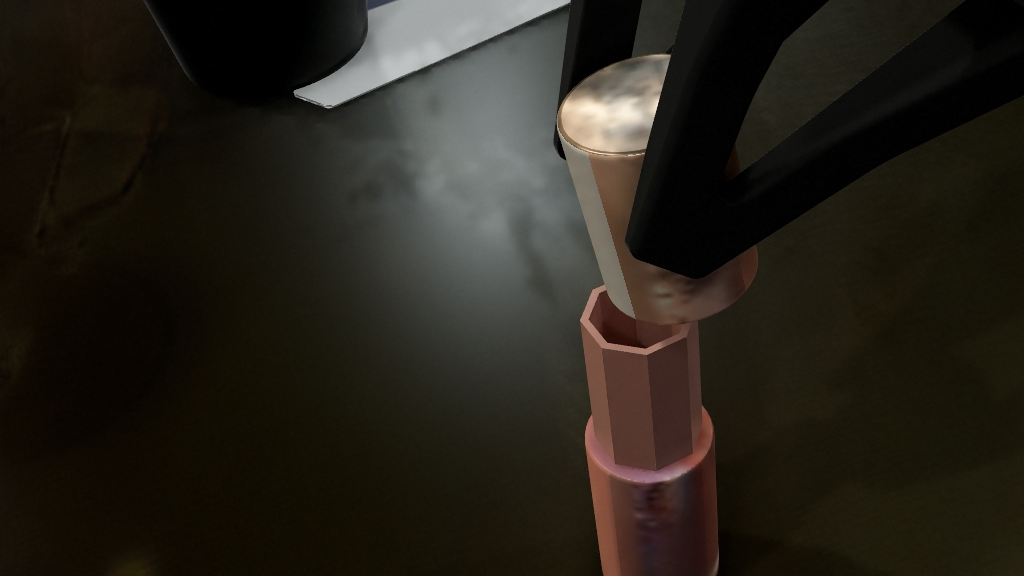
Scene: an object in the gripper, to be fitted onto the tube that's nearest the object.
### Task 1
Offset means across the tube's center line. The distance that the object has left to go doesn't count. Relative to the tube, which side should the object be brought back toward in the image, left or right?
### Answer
Left
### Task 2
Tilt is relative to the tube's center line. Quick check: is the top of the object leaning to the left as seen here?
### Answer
Yes.
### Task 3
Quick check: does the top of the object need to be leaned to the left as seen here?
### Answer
No.
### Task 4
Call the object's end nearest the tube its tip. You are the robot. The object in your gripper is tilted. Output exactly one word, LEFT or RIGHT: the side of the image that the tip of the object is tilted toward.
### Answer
RIGHT
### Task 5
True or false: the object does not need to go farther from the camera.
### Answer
False
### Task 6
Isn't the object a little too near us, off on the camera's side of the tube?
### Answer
Yes
